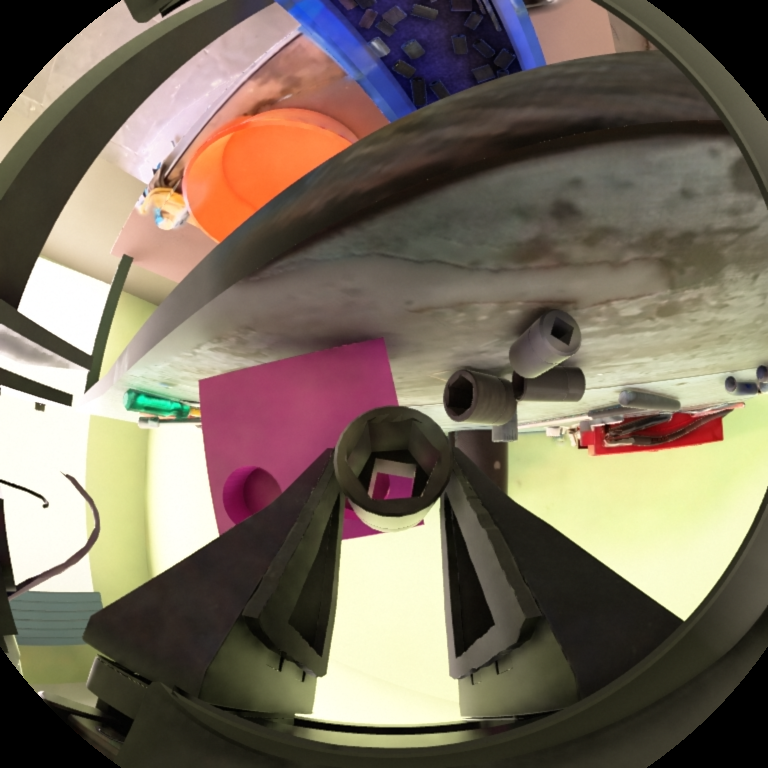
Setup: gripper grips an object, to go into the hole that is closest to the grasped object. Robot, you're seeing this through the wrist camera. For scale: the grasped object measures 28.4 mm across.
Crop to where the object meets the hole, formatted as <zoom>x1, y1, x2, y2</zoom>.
<zoom>240, 340, 520, 620</zoom>
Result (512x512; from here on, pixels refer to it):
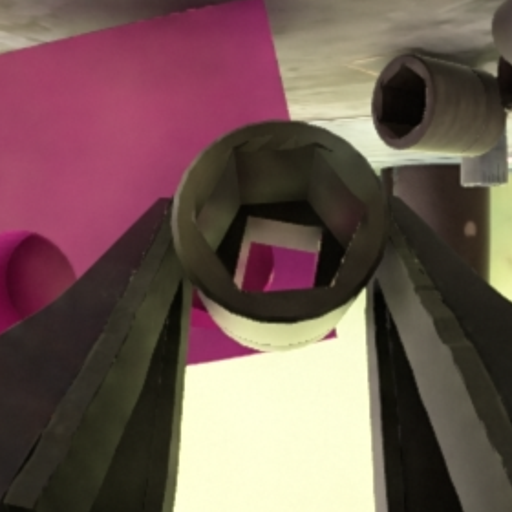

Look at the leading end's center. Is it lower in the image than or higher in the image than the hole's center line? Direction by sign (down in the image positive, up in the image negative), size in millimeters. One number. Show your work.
Leading end at (277, 278), hole at (206, 263)
Gap along the axis ≈ 25.3 mm
Pushed straight in, it lands at (276, 267)
Its miss has a component of 3.2 px down in the image
Scale that way ≈ 4.24 px/mm
Offset = 3.2 / 4.24 = 0.8 mm
Answer: 0.8

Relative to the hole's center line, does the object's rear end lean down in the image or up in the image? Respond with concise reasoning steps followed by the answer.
Leading end at (277, 278)
30 mm back along its center line: (279, 232)
If it were straight, that would be at (278, 301)
The difference has a component of 67.8 px up in the image
At about 7.03 px/mm, that's 67.8 / 7.03 = 9.6 mm
Its rear end leans asin(9.6 / 30) = 19° that way, so its leading end points down in the image
Answer: up

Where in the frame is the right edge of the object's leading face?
(352, 277)

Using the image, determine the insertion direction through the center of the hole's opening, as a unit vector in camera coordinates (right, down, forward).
[0.02, 0.23, 0.97]

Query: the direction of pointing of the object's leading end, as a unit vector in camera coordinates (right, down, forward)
[0.01, 0.53, 0.85]

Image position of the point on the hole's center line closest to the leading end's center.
(191, 273)

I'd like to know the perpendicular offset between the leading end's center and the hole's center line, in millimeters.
16.4 mm
